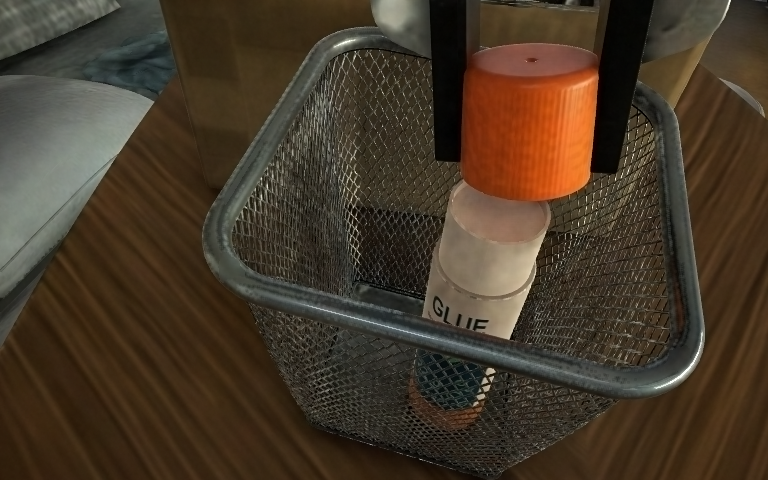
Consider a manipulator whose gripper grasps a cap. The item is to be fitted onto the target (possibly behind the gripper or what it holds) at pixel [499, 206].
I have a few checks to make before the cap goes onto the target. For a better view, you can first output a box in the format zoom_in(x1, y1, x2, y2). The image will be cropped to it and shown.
zoom_in(320, 40, 630, 350)
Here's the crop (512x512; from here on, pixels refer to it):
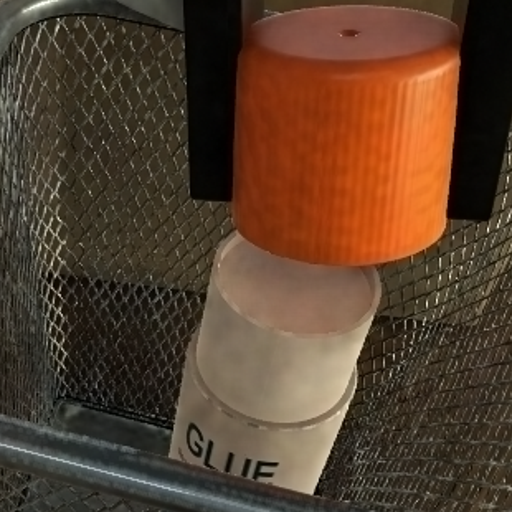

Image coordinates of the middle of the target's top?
[296, 274]

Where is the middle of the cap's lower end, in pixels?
[336, 216]

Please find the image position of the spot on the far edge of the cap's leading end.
[352, 175]

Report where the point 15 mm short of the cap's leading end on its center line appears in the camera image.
[344, 108]

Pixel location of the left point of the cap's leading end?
[234, 208]

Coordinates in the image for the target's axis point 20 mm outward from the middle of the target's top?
[328, 163]

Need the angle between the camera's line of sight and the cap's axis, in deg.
64°

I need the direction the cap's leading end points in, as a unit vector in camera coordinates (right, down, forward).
[0.07, 0.84, 0.54]

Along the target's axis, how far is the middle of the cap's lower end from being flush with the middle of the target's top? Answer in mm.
11 mm

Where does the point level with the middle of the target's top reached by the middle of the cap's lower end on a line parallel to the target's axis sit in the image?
[319, 272]

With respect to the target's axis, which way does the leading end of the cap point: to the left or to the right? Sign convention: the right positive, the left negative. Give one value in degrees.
11

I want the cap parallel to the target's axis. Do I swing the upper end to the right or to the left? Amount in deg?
Right, 11°

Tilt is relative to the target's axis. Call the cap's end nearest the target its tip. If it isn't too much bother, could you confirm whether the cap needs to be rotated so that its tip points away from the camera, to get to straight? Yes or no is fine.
Yes

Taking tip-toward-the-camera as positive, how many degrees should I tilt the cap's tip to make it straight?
-13 degrees

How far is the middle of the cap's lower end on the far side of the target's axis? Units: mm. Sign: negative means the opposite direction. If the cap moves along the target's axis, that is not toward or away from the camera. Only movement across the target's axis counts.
2

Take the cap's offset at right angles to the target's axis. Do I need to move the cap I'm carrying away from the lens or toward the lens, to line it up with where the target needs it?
I need to move it toward the lens.
